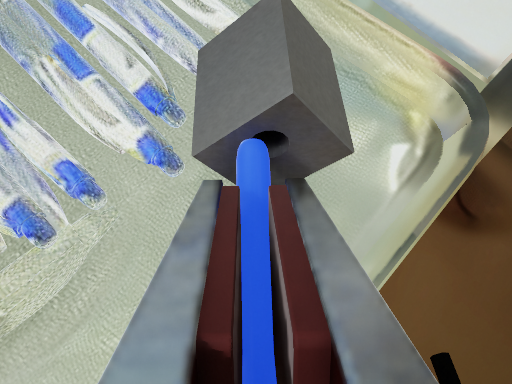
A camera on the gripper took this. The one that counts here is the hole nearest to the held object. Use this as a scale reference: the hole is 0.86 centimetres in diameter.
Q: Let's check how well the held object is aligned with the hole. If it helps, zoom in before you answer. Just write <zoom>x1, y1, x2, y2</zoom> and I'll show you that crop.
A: <zoom>130, 70, 390, 330</zoom>
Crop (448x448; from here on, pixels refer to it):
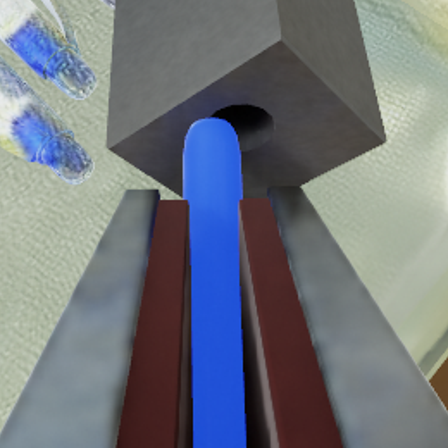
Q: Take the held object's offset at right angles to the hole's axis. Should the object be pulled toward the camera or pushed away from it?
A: pushed
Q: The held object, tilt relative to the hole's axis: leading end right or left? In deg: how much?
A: Right, 1°
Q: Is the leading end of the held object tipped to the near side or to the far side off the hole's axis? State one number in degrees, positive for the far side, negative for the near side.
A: -12
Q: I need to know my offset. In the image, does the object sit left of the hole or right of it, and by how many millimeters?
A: Left of it, 3.3 mm
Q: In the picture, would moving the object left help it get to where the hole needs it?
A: No
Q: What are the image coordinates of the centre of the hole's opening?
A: (239, 129)
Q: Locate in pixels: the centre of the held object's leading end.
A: (211, 124)
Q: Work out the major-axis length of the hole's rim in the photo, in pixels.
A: 70 px
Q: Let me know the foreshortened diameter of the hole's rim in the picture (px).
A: 47 px
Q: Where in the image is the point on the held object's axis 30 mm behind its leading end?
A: (217, 389)
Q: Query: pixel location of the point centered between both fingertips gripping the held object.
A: (215, 301)
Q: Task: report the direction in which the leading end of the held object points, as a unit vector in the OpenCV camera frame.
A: [-0.03, -0.92, 0.40]
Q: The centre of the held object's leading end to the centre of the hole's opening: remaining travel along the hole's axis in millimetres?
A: 2.3 mm
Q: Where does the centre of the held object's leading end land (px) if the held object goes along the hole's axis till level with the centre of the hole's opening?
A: (210, 110)
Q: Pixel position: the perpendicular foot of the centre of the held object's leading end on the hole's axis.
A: (240, 143)
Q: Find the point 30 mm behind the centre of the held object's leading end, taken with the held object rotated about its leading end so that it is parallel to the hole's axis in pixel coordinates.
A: (222, 370)
